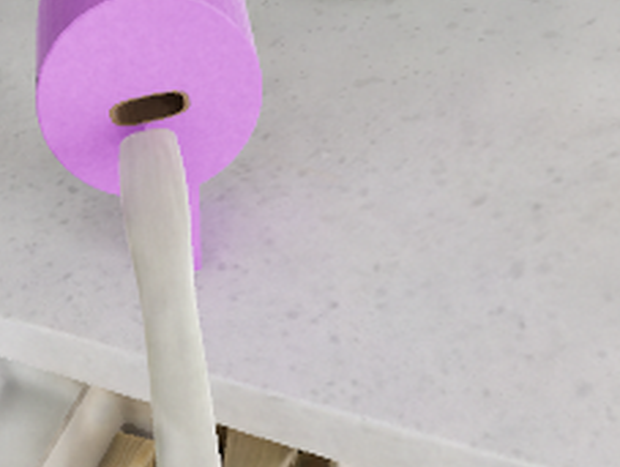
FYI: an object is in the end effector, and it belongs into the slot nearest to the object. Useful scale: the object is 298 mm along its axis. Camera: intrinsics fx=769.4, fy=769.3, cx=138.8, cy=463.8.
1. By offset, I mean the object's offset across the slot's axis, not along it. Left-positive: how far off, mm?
1.8 mm

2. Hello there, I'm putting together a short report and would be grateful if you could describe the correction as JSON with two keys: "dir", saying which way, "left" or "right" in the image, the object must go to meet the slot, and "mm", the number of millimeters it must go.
{"dir": "right", "mm": 1.8}

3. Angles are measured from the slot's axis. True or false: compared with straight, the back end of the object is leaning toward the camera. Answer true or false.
true

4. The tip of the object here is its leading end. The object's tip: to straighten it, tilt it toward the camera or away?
Toward, by 3°.

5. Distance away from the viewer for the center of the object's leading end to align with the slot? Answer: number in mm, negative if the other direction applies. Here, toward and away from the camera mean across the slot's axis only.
-2.8
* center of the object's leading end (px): (146, 135)
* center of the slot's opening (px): (149, 108)
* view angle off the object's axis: 33 degrees
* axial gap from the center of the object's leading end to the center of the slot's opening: 9.1 mm
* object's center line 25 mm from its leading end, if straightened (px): (152, 188)
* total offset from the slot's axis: 3.3 mm
